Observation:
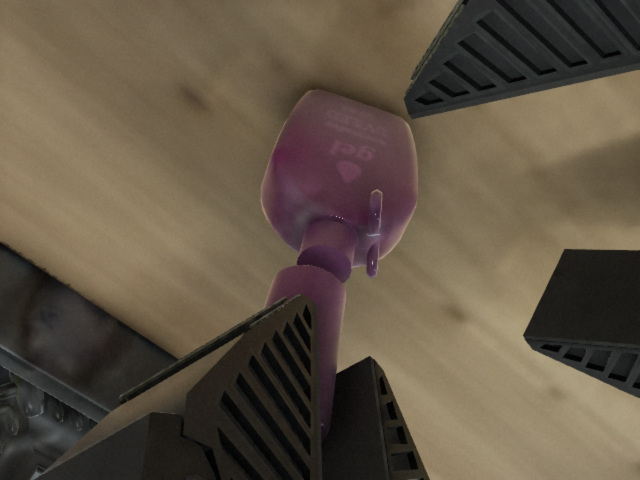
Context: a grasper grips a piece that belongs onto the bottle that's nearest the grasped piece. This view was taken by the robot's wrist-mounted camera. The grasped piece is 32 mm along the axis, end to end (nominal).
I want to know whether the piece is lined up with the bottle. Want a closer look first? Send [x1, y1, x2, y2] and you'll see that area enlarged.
[230, 210, 380, 360]
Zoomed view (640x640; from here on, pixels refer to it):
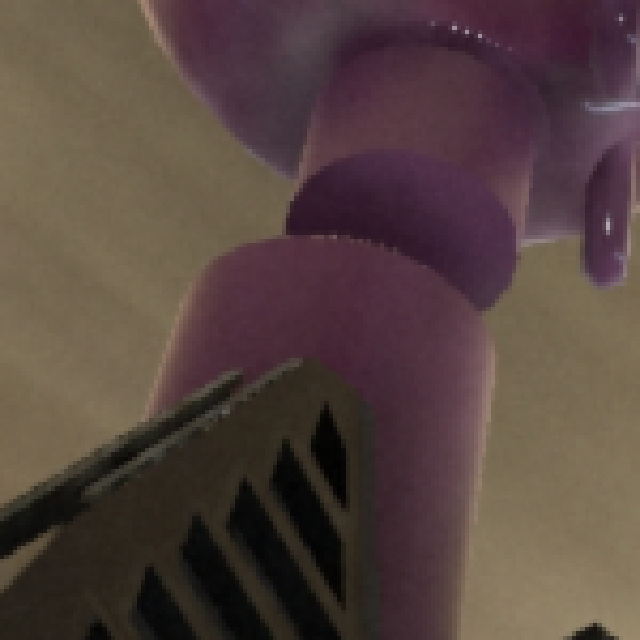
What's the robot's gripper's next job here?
Swing the piece's rear end 9° towards the camera, pivoting on its leading end. Move the piece 2.0 mm right and 1.5 mm towards the camera. Then guide it straight on.
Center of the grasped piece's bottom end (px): [339, 334]
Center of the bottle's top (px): [401, 243]
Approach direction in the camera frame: [0.13, -0.60, 0.79]
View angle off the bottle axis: 40°
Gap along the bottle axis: 5.6 mm
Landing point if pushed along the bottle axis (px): [355, 258]
